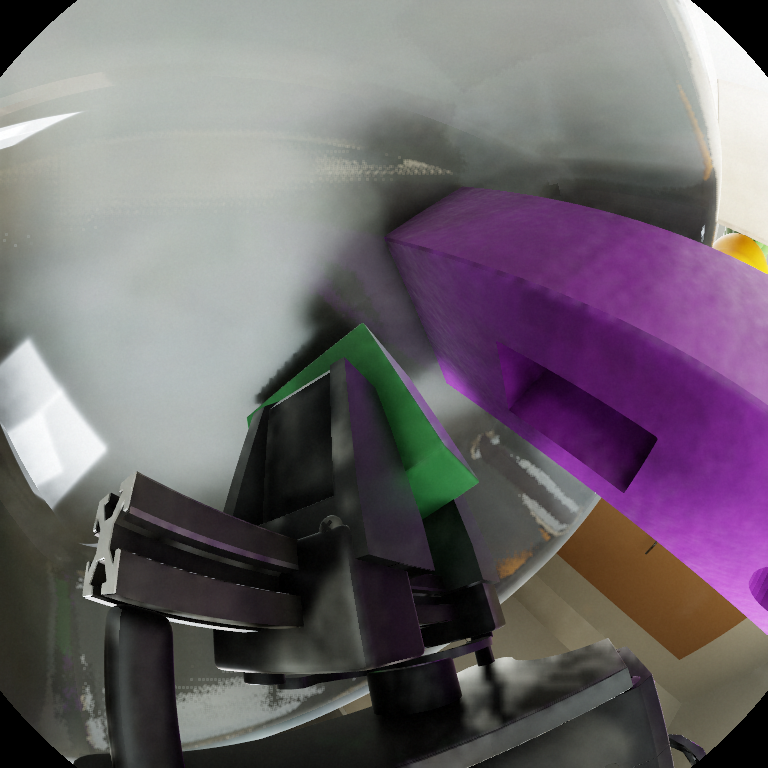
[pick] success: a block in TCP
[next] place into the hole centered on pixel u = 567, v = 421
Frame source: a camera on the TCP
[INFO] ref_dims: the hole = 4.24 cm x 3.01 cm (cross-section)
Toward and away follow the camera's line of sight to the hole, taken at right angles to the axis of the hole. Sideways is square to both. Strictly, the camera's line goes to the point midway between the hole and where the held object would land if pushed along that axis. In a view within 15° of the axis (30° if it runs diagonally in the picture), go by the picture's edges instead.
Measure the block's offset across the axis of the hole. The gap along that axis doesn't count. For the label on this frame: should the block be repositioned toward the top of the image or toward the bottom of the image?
Bottom

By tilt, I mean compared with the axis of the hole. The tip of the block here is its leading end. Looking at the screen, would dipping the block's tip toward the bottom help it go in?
No

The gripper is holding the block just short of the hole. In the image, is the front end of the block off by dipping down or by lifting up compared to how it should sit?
down

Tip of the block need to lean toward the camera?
No

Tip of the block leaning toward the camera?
Yes
